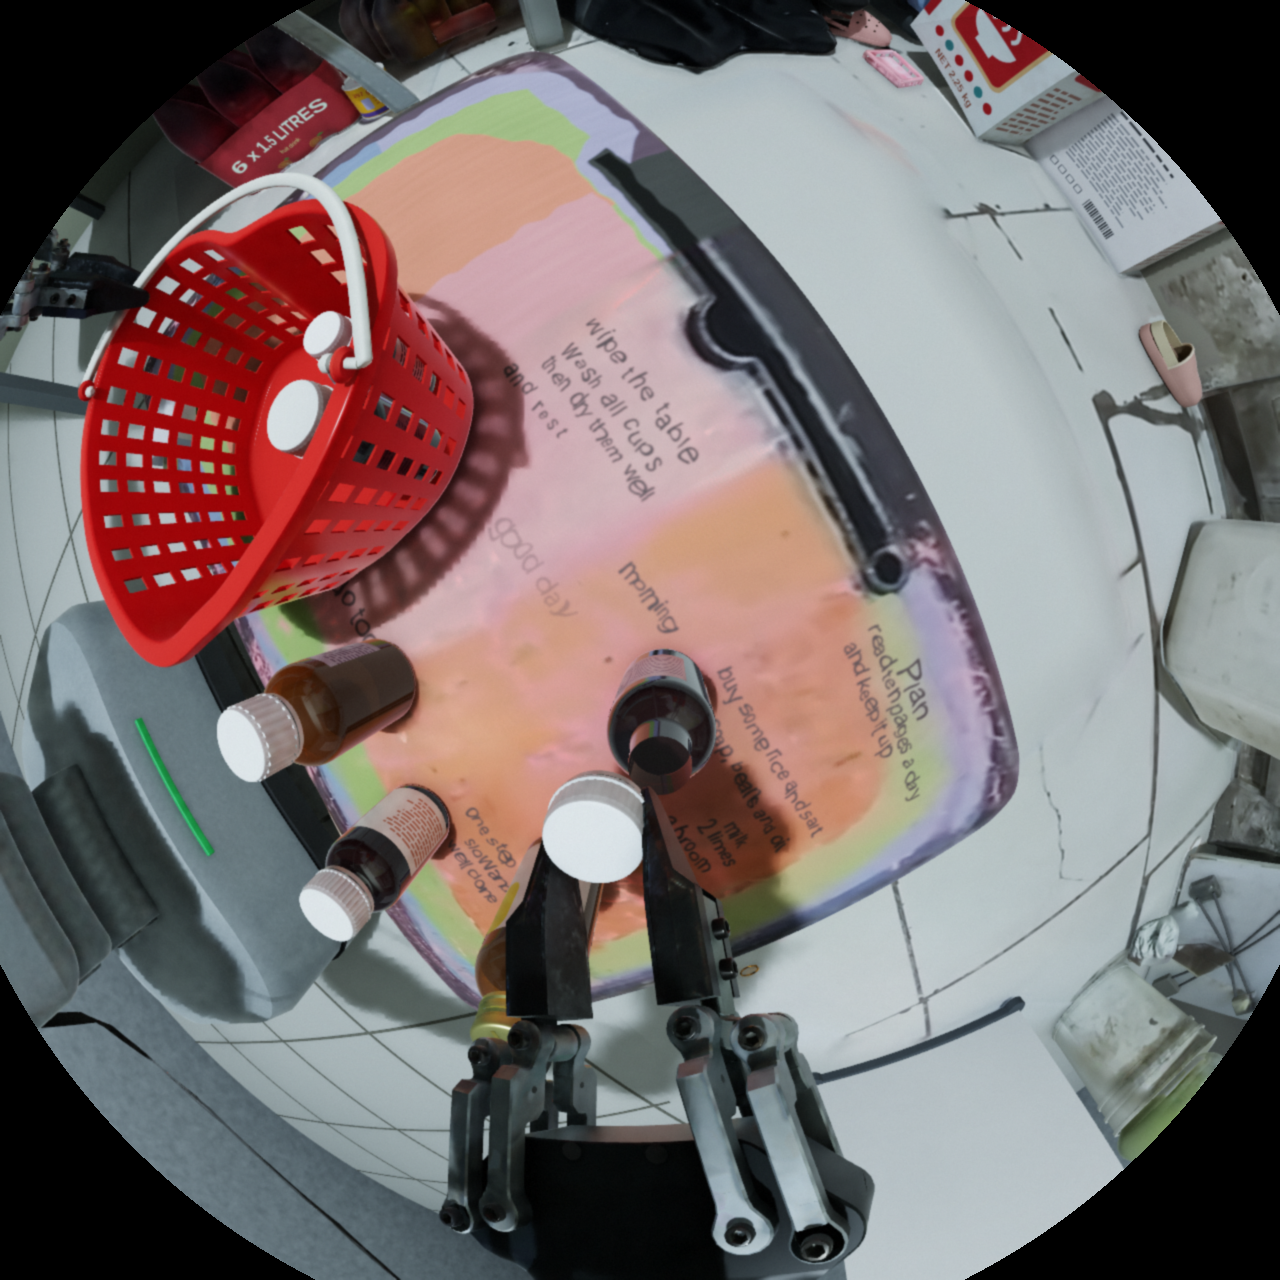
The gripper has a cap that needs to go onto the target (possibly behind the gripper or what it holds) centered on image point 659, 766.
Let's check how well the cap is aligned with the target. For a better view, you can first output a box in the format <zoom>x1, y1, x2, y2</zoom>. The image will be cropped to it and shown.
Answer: <zoom>500, 640, 790, 930</zoom>
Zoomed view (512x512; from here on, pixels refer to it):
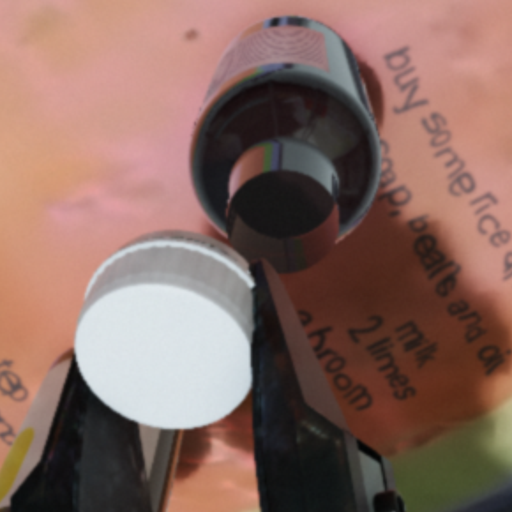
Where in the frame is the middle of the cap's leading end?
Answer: (181, 303)
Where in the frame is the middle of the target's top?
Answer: (282, 223)
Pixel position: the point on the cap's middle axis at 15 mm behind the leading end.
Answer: (164, 355)
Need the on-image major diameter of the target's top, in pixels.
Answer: 115 px
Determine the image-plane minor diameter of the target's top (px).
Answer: 103 px
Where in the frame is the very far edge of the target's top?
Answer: (273, 273)
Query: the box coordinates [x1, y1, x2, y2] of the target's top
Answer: [225, 169, 339, 273]
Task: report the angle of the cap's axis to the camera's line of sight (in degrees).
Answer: 34°
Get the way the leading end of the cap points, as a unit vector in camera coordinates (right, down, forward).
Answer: [0.10, -0.21, 0.97]
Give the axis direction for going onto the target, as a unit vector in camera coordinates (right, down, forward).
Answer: [0.06, -0.16, 0.99]
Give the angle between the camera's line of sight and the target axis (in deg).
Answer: 24°
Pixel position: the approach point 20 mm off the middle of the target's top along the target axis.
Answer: (280, 273)
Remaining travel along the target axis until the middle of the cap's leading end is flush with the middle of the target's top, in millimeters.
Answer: 21.2 mm
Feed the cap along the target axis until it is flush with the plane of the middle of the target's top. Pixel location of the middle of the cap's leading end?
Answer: (196, 247)
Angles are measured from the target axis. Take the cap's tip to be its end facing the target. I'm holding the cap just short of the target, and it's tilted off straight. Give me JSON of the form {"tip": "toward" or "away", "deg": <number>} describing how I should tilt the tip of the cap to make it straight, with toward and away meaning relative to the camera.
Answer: {"tip": "away", "deg": 3}
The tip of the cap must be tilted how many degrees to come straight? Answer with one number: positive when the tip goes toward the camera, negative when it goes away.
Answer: -3°
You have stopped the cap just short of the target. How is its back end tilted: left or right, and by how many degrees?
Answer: Left, 2°
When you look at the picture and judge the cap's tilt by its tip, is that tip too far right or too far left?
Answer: The tip is too far right.
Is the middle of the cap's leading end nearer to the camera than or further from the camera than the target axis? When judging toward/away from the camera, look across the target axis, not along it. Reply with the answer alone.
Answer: Further
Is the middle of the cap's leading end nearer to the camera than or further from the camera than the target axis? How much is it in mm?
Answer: Further, 7.5 mm
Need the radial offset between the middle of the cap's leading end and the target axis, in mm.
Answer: 16.6 mm
